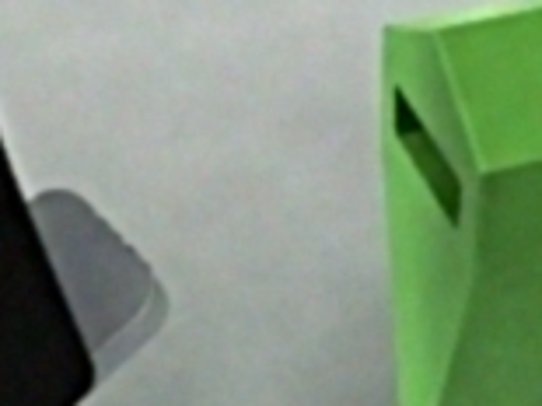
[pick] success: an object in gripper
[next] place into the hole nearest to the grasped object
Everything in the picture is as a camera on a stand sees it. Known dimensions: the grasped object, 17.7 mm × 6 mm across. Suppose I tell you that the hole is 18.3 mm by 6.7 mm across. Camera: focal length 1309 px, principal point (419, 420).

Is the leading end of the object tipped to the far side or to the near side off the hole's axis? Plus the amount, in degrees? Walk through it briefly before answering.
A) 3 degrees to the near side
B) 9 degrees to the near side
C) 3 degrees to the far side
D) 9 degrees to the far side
If it were straight, the object would be seen about 85° from end-on
It's seen about 88° from end-on
Its tail end leans 88 - 85 = 3° to the far side, so its leading end points to the near side
Answer: A
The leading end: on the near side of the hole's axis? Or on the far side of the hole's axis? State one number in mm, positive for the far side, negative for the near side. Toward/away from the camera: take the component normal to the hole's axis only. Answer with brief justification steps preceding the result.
Leading end at (123, 239), hole at (425, 156)
Gap along the axis ≈ 33.0 mm
Pushed straight in, it lands at (434, 168)
Its miss has a component of 5.5 px to the near side
Scale that way ≈ 3.09 px/mm
Offset = 5.5 / 3.09 = 1.8 mm
Answer: -1.8
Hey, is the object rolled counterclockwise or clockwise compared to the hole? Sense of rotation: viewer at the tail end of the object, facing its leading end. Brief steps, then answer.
Across its leading end, its midline runs from (74, 189) to (173, 291)
Matched to the hole, that would run from (84, 201) to (164, 281)
So it's rolled about 16° clockwise
Answer: Clockwise
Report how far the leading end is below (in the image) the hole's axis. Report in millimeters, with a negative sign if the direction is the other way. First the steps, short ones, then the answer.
Leading end at (123, 239), hole at (425, 156)
Gap along the axis ≈ 33.0 mm
Pushed straight in, it lands at (434, 168)
Its miss has a component of 13.5 px toward the bottom of the picture
Scale that way ≈ 9.68 px/mm
Offset = 13.5 / 9.68 = 1.4 mm
Answer: 1.4
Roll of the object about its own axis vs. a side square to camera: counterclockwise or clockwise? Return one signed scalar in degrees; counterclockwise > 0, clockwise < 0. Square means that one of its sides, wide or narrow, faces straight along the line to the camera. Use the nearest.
31
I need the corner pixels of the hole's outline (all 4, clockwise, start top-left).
(394, 81), (462, 183), (458, 234), (393, 131)
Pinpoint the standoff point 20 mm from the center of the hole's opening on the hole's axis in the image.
(243, 197)
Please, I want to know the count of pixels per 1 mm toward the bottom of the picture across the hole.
9.6
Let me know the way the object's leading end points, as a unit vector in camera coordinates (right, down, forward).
[0.72, -0.68, 0.11]
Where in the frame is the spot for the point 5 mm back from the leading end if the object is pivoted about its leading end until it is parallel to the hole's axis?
(72, 251)
